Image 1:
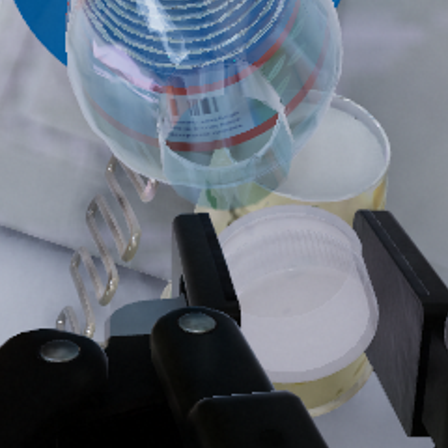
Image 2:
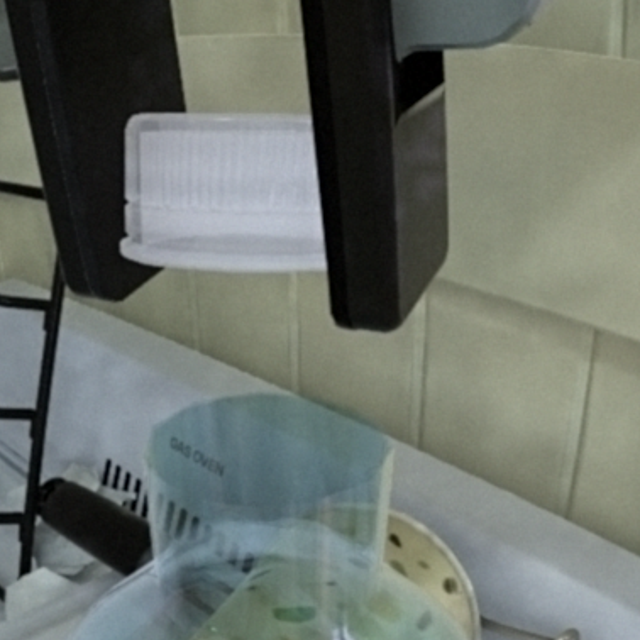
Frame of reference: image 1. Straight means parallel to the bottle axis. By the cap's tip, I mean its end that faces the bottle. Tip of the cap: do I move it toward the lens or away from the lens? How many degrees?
Away from the lens, 5°
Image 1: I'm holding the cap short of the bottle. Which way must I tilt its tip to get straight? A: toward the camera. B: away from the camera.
B
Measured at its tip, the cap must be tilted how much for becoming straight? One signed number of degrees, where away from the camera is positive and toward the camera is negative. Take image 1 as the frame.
+5°
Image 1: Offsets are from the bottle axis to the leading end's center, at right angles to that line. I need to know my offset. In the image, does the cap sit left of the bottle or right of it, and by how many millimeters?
Right of it, 4.0 mm
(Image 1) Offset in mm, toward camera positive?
-16.5 mm
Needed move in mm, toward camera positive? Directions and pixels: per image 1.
16.5 mm
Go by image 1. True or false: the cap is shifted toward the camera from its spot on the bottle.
False
